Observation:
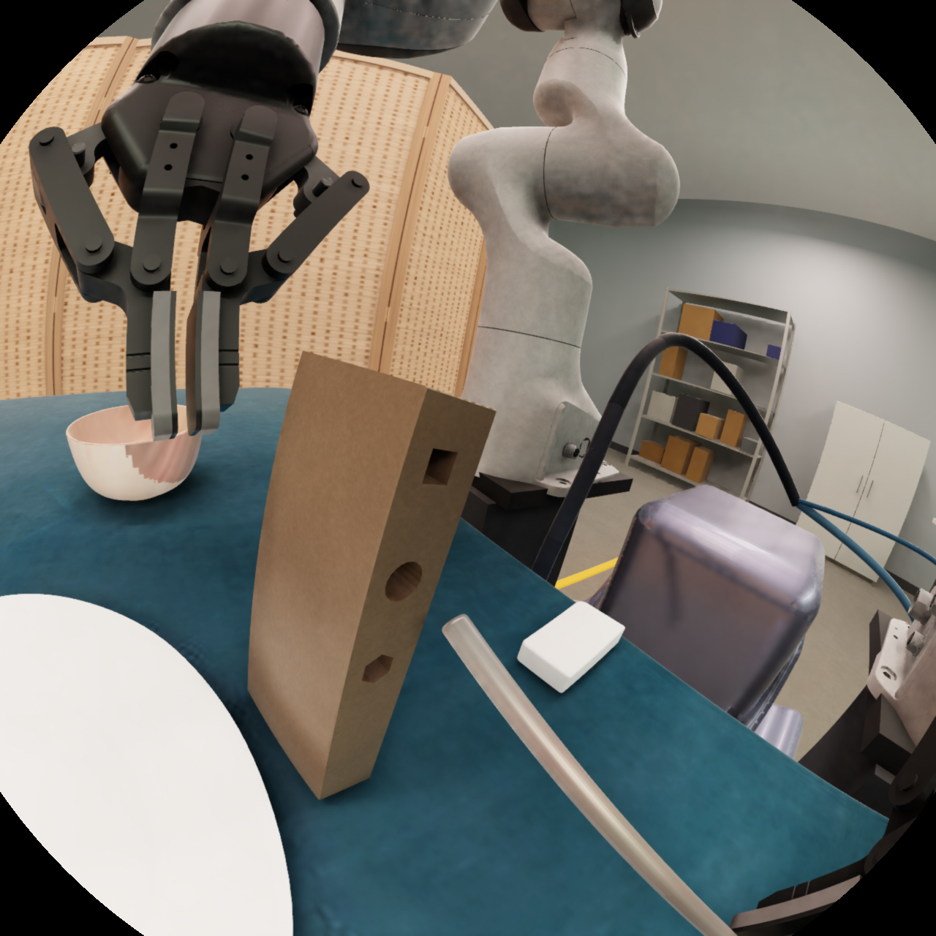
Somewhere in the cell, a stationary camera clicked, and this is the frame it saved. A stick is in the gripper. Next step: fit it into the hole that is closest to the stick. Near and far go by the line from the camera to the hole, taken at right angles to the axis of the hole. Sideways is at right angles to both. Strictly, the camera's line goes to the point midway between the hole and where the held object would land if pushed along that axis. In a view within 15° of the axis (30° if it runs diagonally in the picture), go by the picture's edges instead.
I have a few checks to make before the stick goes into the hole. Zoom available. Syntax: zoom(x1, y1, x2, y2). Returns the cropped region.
zoom(300, 510, 590, 800)
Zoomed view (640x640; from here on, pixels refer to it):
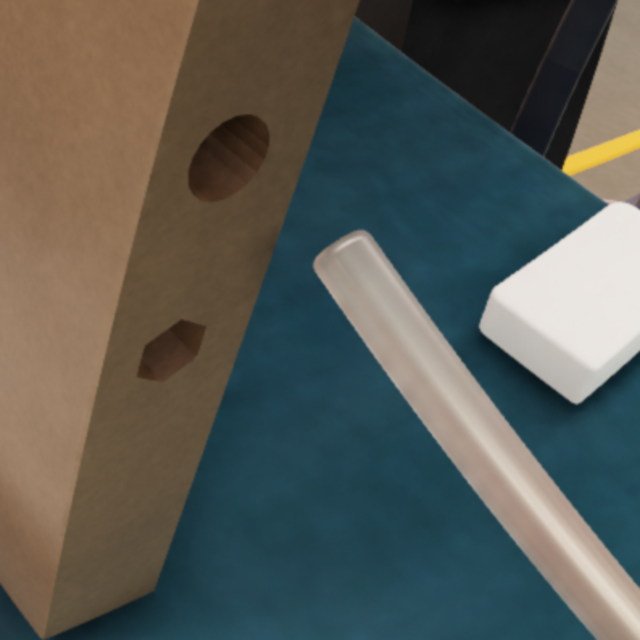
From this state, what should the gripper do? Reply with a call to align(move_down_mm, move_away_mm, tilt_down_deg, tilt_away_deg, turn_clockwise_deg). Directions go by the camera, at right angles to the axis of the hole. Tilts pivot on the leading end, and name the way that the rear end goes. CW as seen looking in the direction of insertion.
align(0.1, -2.4, -18, -19, 0)
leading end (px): (337, 244)
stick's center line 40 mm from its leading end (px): (600, 593)
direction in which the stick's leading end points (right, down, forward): [-0.56, -0.72, 0.41]
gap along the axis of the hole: 13.2 mm
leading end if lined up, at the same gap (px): (326, 237)
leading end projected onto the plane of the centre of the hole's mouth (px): (241, 167)
